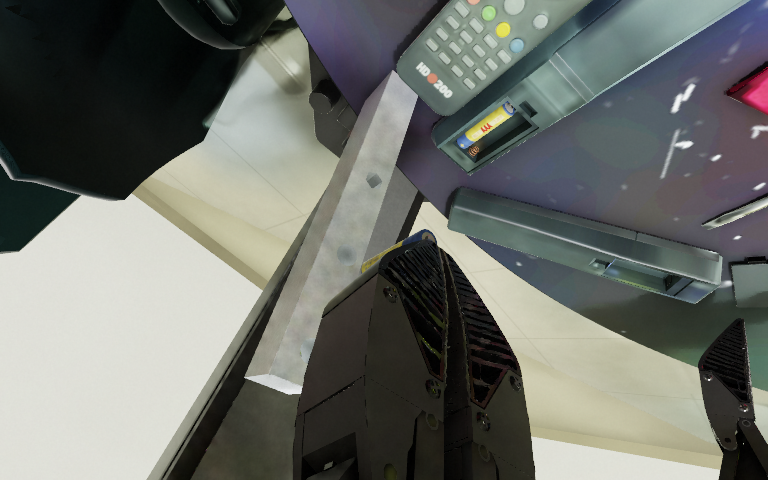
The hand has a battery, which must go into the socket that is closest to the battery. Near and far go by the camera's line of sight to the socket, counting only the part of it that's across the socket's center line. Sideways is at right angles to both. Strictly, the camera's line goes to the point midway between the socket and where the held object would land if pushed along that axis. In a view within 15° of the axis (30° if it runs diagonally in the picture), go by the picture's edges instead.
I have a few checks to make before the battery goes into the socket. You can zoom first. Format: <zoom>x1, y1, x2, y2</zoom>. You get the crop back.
<zoom>300, 220, 430, 350</zoom>
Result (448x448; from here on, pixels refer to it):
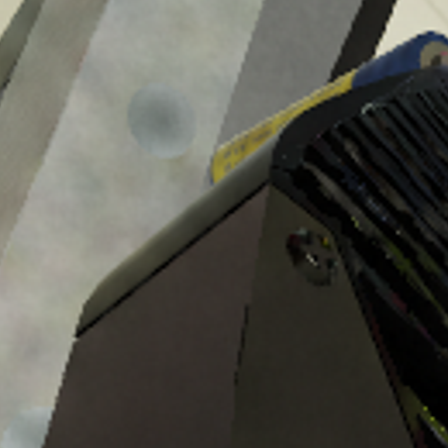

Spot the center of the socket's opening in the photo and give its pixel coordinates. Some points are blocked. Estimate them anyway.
[162, 120]

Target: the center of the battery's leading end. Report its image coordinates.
[237, 178]

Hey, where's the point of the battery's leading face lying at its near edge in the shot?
[212, 192]

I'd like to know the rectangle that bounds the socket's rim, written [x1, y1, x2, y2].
[127, 83, 196, 157]

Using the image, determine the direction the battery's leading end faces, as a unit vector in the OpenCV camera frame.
[-0.59, 0.36, 0.72]

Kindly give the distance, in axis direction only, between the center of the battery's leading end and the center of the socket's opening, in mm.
12.3 mm

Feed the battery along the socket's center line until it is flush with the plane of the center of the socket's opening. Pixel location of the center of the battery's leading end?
[194, 199]

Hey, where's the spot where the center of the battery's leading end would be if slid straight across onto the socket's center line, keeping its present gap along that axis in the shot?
[203, 96]

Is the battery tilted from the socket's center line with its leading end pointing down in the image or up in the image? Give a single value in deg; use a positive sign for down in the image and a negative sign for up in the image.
1

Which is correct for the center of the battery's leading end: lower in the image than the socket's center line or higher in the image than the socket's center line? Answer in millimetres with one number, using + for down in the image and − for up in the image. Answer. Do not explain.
12.6

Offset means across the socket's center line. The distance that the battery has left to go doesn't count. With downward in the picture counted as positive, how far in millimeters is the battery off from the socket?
+12.6 mm

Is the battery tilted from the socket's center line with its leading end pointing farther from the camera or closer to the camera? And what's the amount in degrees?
Closer, 5°
